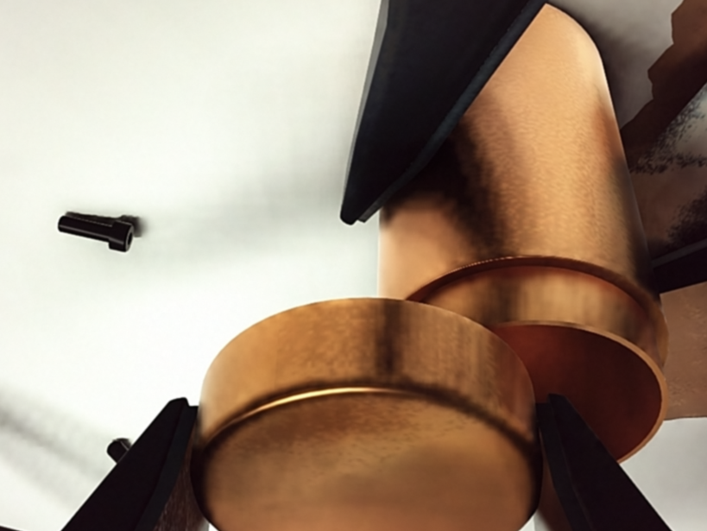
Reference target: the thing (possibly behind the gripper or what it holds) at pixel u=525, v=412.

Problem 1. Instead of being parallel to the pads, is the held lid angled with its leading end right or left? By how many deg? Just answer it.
0 degrees

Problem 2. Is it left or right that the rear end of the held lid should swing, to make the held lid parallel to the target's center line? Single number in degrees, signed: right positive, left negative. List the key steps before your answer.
Leading end at x=366, y=408
10 mm back along its center line: x=366, y=494
If it were straight, that would be at x=363, y=494
The difference has a component of 2.7 px right
At about 10.63 px/mm, that's 2.7 / 10.63 = 0.3 mm
Its rear end leans asin(0.3 / 10) = 2° that way, so its leading end points left
=> -2

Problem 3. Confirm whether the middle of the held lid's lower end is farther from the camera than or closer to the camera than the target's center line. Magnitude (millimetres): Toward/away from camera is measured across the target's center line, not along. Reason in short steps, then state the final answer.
Leading end at x=366, y=408, target at x=525, y=412
Gap along the axis ≈ 6.1 mm
Pushed straight on, it lands at x=368, y=361
Its miss has a component of 55.0 px closer to the camera
Scale that way ≈ 5.77 px/mm
Offset = 55.0 / 5.77 = 9.5 mm
=> 9.5 mm closer

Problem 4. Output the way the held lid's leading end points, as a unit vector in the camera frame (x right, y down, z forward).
[0.02, -0.70, 0.71]
